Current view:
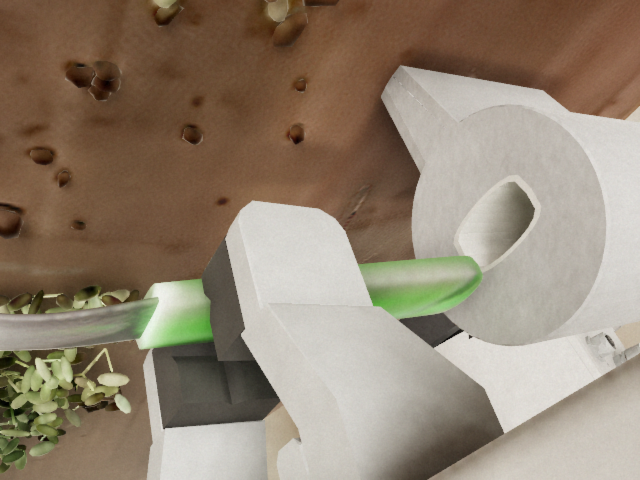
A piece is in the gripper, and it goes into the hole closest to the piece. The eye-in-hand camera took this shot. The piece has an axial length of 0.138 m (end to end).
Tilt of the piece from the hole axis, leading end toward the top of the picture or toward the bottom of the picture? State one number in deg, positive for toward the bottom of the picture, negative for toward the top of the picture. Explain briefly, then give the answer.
Leading end at (469, 282)
50 mm back along its center line: (271, 301)
If it were straight, that would be at (271, 304)
The difference has a component of 2.4 px toward the top of the picture
At about 5.94 px/mm, that's 2.4 / 5.94 = 0.4 mm
Its tail end leans asin(0.4 / 50) = 0° that way
Final answer: 0

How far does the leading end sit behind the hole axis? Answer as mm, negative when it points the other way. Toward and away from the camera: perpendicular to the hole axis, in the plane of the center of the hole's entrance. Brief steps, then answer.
Leading end at (469, 282), hole at (494, 226)
Gap along the axis ≈ 2.7 mm
Pushed straight in, it lands at (477, 282)
Its miss has a component of 21.1 px away from the viewer
Scale that way ≈ 3.72 px/mm
Offset = 21.1 / 3.72 = 5.7 mm
Final answer: 5.7

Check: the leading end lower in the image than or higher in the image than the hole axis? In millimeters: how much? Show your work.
Leading end at (469, 282), hole at (494, 226)
Gap along the axis ≈ 2.7 mm
Pushed straight in, it lands at (477, 282)
Its miss has a component of 54.6 px toward the bottom of the picture
Scale that way ≈ 4.67 px/mm
Offset = 54.6 / 4.67 = 11.7 mm
Final answer: Lower, 11.7 mm

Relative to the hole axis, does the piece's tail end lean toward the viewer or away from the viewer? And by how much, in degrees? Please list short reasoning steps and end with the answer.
If it were straight, the piece would be seen about 41° from end-on
It's seen about 41° from end-on
Its tail end leans 41 - 41 = 0°
Final answer: 0 degrees

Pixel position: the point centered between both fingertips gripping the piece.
(229, 278)

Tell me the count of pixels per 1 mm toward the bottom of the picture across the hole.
4.7

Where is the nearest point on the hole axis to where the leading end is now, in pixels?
(486, 226)
